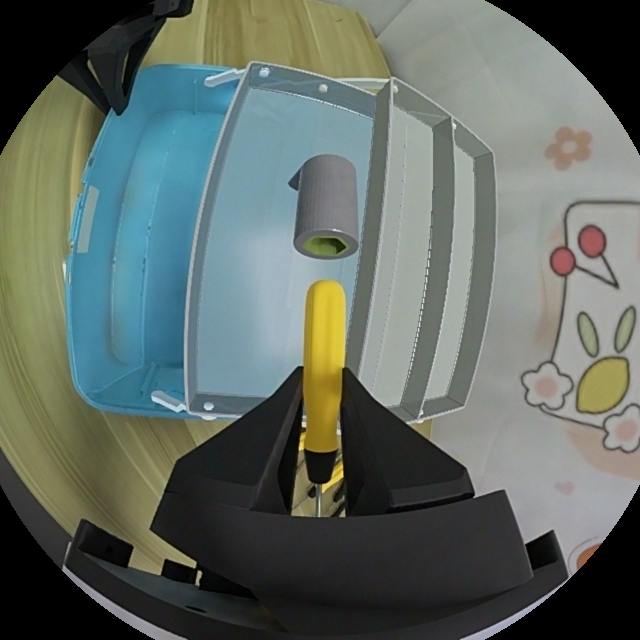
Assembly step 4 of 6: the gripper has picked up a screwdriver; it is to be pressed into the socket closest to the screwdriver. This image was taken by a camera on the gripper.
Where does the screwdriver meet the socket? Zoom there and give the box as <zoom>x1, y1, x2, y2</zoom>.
<zoom>200, 190, 470, 460</zoom>
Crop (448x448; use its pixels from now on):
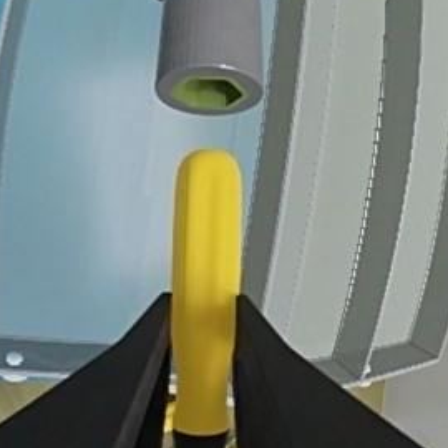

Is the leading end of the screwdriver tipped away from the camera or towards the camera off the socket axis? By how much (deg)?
Towards, 2 degrees

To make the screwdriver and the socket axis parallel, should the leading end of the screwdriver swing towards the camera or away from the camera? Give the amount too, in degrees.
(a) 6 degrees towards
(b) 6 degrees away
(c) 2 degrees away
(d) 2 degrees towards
c

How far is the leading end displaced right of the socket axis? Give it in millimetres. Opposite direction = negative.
0.5

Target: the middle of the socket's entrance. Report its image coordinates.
[209, 94]

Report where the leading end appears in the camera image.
[209, 152]

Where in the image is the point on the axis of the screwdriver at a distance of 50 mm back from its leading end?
[203, 332]

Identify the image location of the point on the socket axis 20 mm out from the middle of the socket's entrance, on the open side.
[207, 158]

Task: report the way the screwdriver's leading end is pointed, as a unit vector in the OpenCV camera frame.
[0.03, -0.99, 0.15]

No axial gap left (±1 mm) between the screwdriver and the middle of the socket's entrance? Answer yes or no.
No

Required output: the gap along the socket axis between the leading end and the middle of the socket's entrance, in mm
17.7 mm

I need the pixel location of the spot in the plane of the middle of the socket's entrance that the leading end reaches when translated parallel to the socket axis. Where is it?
[210, 96]

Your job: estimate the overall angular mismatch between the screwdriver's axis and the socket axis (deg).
2 degrees
